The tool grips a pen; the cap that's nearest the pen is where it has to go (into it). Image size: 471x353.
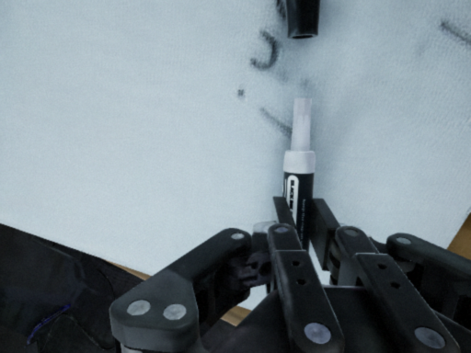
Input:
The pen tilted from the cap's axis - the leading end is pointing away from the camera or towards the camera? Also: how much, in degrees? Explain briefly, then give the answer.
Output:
If it were straight, the pen would be seen about 92° from end-on
It's seen about 86° from end-on
Its rear end leans 92 - 86 = 6° towards the camera, so its leading end points away from the camera
So: away, 6 degrees

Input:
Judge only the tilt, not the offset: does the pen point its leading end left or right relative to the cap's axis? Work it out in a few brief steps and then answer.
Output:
Leading end at (303, 98)
50 mm back along its center line: (297, 191)
If it were straight, that would be at (301, 189)
The difference has a component of 3.3 px left
At about 1.83 px/mm, that's 3.3 / 1.83 = 1.8 mm
Its rear end leans asin(1.8 / 50) = 2° that way, so its leading end points right
So: right

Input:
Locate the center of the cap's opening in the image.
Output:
(302, 36)

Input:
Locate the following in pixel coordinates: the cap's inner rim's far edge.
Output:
(302, 38)

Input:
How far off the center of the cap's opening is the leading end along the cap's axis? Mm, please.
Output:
30.3 mm

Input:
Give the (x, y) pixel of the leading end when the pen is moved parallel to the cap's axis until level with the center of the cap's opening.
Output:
(304, 35)
